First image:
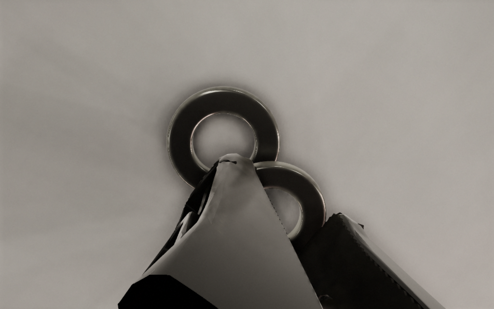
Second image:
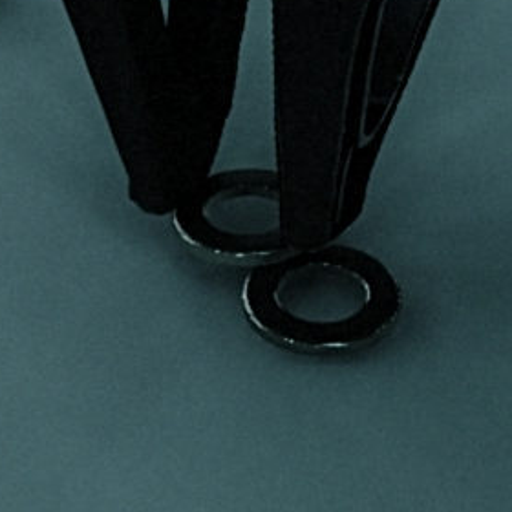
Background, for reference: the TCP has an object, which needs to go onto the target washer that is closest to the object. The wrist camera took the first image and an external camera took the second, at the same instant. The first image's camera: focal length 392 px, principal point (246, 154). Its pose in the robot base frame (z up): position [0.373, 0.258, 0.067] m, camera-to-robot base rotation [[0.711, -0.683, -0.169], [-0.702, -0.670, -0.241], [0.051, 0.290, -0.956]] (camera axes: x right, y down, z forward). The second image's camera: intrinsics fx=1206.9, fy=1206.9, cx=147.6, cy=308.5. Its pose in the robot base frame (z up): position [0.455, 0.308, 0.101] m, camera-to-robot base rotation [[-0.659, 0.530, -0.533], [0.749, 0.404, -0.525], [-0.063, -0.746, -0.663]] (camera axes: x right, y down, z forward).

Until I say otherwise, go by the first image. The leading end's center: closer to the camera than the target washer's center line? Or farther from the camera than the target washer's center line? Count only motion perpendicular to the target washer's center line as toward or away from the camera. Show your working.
The first image: leading end at (268, 213), target washer at (223, 145)
The second image: leading end at (248, 220), target washer at (321, 290)
Let g be the gap along the axis, d the offset away from the first image's camera, and s the offset to the right in the first image
s ≈ 6.0 mm
In the first image it looks 11.6 mm out along the axis: 0.27 g + 0.95 d - 0.16 s = 11.6
In the second image it looks 8.6 mm out along the axis: 0.76 g + 0.62 d - 0.22 s = 8.6
Solving: g = 3.0 mm, d = 12.4 mm
Answer: Farther
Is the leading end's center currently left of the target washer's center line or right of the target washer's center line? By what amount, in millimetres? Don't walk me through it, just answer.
6.0 mm right
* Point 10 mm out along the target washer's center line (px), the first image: (223, 163)
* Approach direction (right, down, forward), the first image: [-0.05, -0.29, 0.96]
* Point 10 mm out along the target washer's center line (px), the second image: (324, 226)
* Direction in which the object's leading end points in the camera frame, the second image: [0.07, 0.78, 0.63]
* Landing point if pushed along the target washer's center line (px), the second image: (248, 238)
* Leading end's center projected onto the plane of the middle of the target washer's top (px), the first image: (266, 206)
